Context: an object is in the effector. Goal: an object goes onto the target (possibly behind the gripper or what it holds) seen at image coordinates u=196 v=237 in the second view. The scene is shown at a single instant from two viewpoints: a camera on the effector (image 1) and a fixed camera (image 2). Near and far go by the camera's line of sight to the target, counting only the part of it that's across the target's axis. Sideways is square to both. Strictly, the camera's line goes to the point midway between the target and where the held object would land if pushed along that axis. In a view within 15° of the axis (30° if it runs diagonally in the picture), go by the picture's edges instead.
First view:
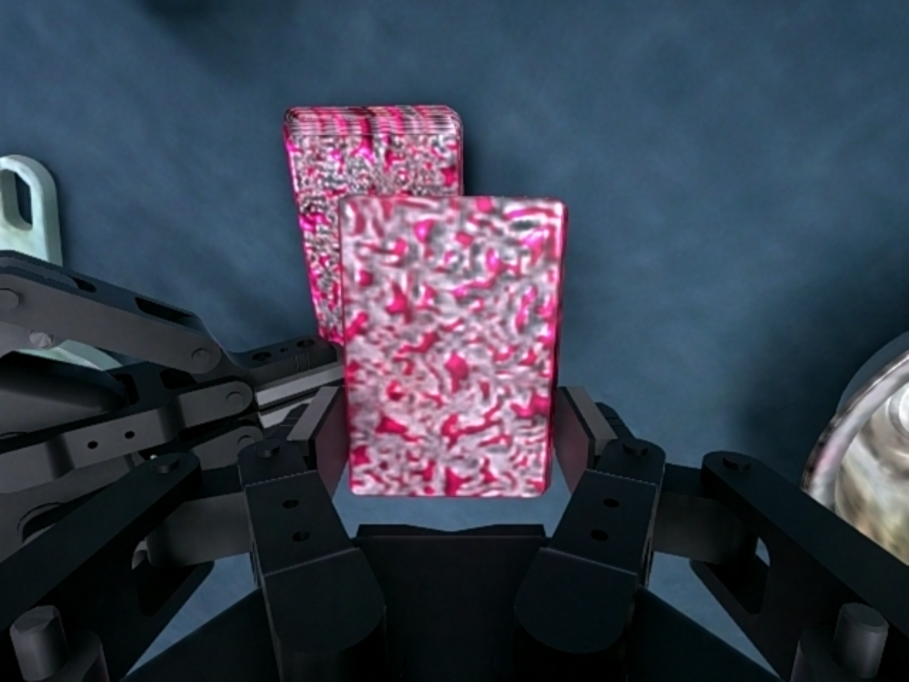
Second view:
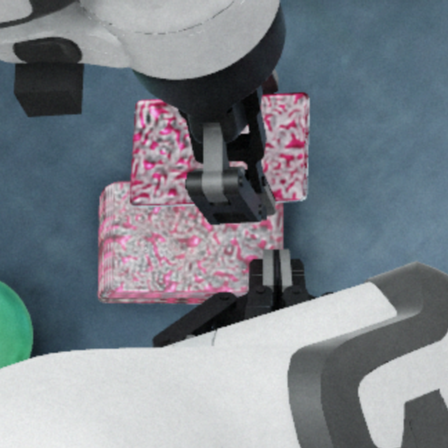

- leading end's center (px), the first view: (455, 357)
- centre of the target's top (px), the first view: (382, 260)
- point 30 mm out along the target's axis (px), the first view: (356, 292)
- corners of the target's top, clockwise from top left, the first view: (282, 128), (460, 126), (465, 370), (322, 362)
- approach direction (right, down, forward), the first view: [0.15, -0.47, 0.87]
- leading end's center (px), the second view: (222, 150)
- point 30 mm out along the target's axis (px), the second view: (197, 222)
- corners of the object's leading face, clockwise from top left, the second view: (139, 101), (310, 92), (307, 200), (134, 208)
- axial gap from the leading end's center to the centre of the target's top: 46 mm
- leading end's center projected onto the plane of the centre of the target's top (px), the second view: (220, 174)
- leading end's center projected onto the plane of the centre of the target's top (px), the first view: (474, 294)
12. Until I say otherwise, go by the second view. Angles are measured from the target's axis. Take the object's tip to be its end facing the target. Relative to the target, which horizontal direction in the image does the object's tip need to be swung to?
Left
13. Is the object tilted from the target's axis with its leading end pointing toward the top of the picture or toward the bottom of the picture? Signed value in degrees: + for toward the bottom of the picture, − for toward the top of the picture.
+9
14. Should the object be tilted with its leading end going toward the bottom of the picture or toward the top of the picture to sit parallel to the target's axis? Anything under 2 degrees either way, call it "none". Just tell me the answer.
up
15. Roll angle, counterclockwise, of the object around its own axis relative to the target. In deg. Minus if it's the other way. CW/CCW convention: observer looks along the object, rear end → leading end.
-1
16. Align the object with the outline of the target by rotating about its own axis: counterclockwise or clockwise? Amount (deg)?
counterclockwise, 1 degree
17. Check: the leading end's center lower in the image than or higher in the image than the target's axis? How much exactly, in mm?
higher, 34 mm
